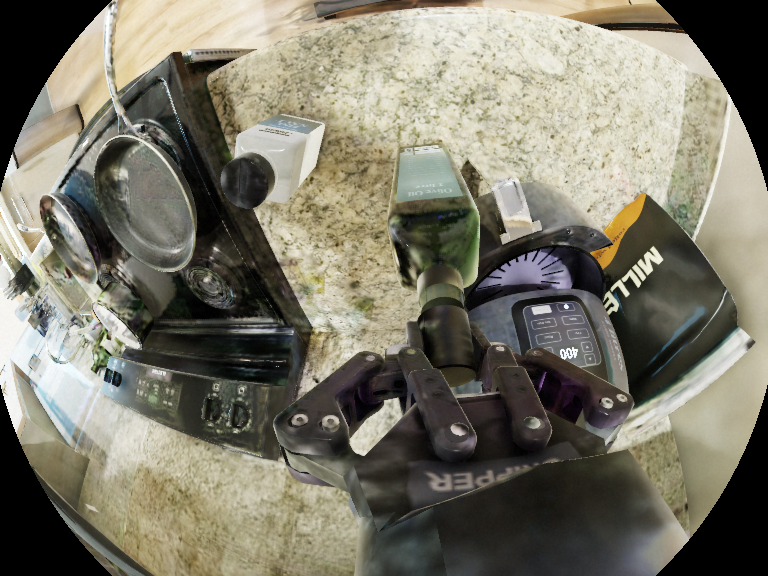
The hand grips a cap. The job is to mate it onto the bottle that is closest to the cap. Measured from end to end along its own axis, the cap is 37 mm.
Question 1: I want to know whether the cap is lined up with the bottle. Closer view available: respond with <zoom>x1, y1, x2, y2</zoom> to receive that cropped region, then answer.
<zoom>330, 250, 490, 410</zoom>
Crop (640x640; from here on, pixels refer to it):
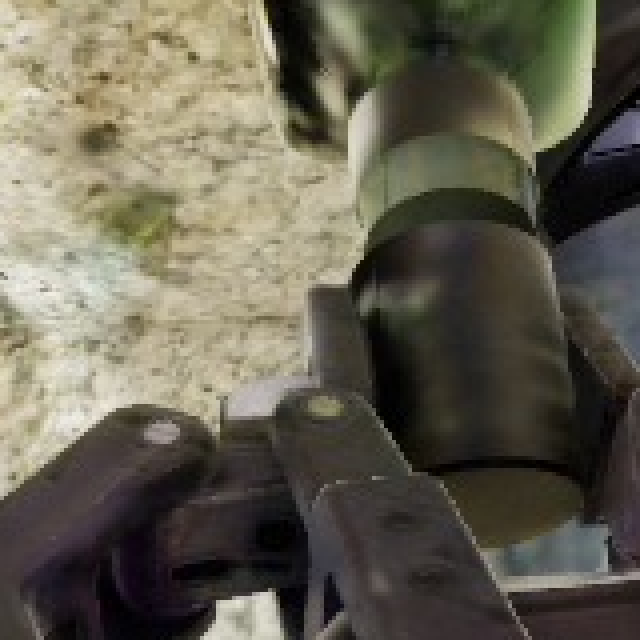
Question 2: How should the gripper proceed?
Swing the cap's tail end 4.9 degrees nearer to the camera, pivoting on its leading end. Move the cap 0.6 mm to the right and 2.3 mm further from the camera. Then slide it straight on.
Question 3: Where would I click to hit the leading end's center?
(450, 283)
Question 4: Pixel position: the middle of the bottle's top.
(451, 248)
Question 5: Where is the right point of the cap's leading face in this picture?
(551, 270)
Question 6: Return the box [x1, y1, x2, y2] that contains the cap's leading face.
[348, 219, 551, 337]
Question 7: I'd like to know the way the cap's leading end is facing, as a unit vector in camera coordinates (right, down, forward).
[0.03, -0.75, 0.67]
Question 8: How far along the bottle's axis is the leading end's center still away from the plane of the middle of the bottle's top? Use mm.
8.8 mm
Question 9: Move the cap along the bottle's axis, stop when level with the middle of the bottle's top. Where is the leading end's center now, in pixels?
(446, 239)
